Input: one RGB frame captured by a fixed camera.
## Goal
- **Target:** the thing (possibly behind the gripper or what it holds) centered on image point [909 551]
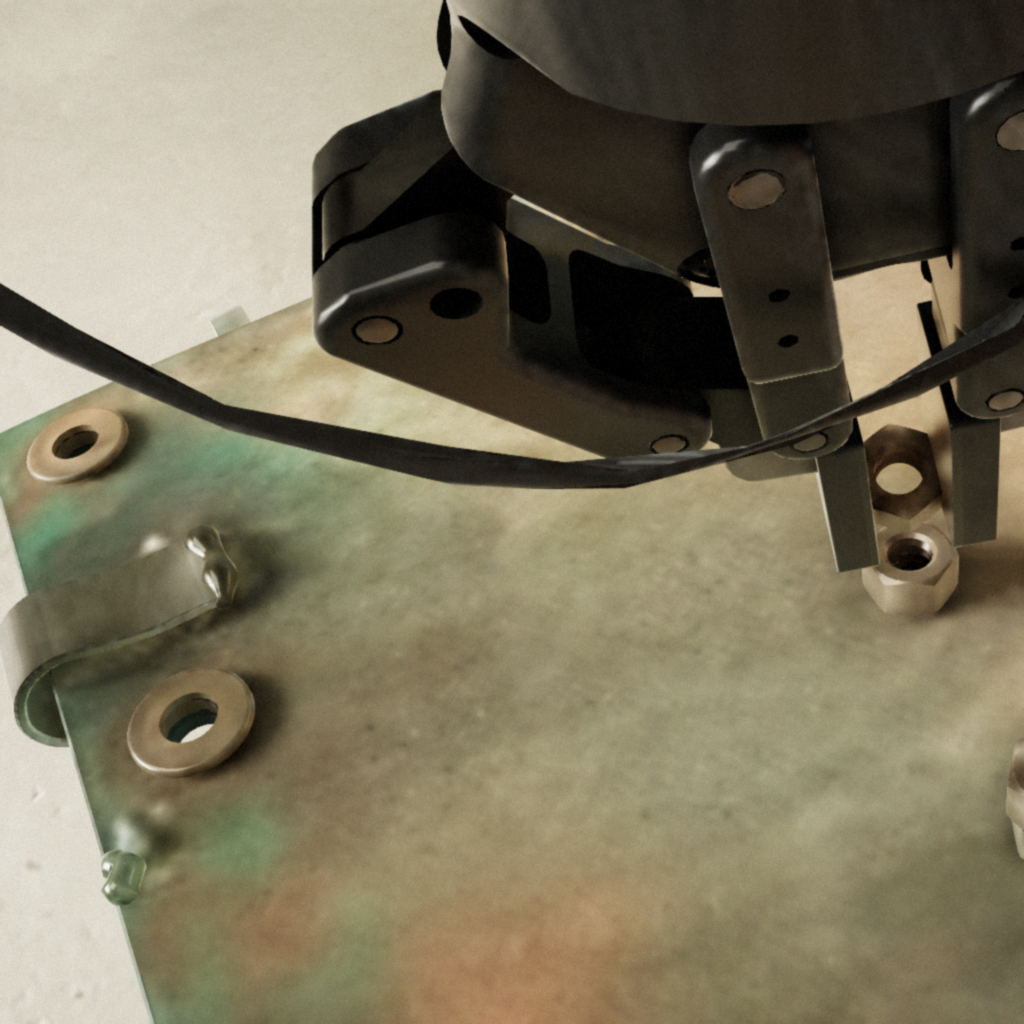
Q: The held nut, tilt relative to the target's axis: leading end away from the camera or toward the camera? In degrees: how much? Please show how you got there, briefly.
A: If it were straight, the held nut would be seen about 45° from end-on
It's seen about 17° from end-on
Its back end leans 45 - 17 = 28° toward the camera, so its leading end points away from the camera
Final answer: away, 28°
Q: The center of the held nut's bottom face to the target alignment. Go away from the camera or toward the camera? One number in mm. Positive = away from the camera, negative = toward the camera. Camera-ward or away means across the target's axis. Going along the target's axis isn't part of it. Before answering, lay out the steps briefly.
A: Leading end at [899, 486], target at [909, 551]
Gap along the axis ≈ 17.9 mm
Pushed straight on, it lands at [900, 560]
Its miss has a component of 8.8 px toward the camera
Scale that way ≈ 4.32 px/mm
Offset = 8.8 / 4.32 = 2.0 mm
Final answer: 2.0
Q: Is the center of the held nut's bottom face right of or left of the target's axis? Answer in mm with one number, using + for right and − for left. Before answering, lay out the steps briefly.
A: Leading end at [899, 486], target at [909, 551]
Gap along the axis ≈ 17.9 mm
Pushed straight on, it lands at [900, 560]
Its miss has a component of 9.5 px left
Scale that way ≈ 6.03 px/mm
Offset = 9.5 / 6.03 = 1.6 mm
Final answer: -1.6
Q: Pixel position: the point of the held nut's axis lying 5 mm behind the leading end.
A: [899, 477]
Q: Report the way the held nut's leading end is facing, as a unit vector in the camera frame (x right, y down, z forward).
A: [0.25, 0.28, 0.93]
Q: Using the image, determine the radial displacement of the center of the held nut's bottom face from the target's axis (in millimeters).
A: 2.6 mm
